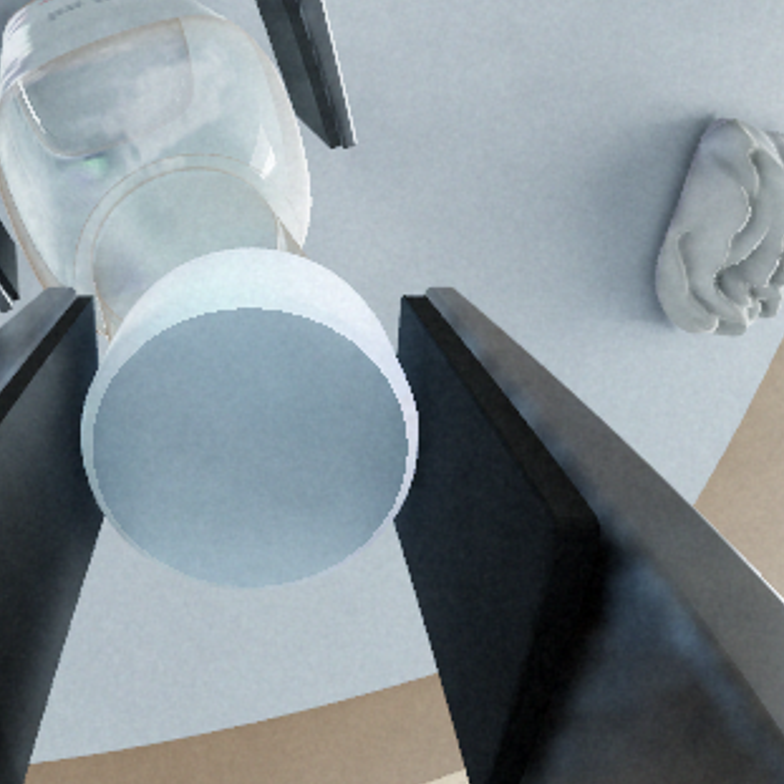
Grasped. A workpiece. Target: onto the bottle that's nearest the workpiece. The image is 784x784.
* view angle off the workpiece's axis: 23°
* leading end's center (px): (250, 386)
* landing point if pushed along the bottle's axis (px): (223, 329)
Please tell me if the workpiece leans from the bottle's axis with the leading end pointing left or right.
right
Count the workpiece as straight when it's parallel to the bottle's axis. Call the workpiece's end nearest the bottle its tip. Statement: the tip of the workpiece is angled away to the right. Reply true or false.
true
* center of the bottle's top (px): (221, 328)
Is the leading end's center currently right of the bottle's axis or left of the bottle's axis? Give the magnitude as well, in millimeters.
right, 0.2 mm
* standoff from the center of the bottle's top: 14.1 mm
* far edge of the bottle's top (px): (256, 403)
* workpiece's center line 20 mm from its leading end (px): (249, 459)
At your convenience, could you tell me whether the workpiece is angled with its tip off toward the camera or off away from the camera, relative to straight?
Away
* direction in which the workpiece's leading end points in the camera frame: [0.00, -0.38, 0.93]
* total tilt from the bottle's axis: 23°
